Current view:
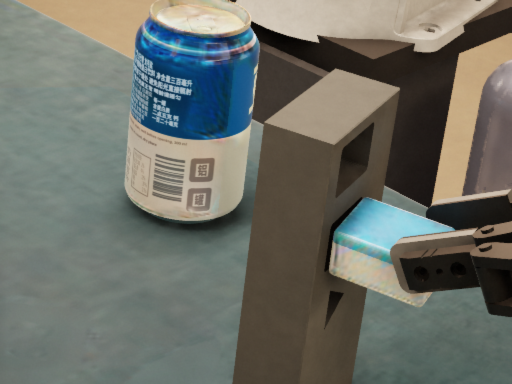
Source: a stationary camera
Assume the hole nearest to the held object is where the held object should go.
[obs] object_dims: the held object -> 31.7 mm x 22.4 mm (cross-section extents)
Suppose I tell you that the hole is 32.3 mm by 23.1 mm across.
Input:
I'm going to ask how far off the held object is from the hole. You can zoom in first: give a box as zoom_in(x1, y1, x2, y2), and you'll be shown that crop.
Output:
zoom_in(290, 160, 410, 280)
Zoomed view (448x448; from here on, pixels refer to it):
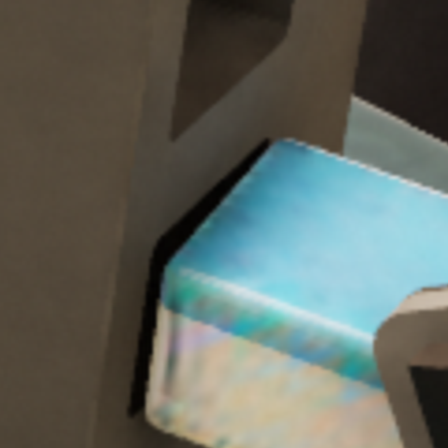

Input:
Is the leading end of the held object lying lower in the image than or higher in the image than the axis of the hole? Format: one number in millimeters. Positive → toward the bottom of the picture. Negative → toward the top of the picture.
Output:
0

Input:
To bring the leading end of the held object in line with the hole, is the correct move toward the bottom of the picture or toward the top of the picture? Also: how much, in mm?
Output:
0 mm

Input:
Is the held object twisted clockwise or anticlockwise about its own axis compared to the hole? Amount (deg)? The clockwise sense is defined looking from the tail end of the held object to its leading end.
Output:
anticlockwise, 6 deg

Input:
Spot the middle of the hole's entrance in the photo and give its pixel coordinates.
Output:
(200, 276)

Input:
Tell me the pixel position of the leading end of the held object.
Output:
(208, 276)

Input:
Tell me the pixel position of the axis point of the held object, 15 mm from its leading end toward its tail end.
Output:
(330, 321)

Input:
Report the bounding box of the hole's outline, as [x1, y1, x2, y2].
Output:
[126, 131, 272, 424]

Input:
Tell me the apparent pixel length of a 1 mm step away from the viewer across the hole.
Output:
2.7

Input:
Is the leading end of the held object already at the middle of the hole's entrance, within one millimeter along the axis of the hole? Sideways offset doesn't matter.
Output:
yes

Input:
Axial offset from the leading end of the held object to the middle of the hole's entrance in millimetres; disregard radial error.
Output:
1 mm

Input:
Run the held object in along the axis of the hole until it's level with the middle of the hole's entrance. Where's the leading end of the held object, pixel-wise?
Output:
(201, 273)

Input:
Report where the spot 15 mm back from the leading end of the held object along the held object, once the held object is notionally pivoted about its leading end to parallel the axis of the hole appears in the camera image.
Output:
(330, 318)
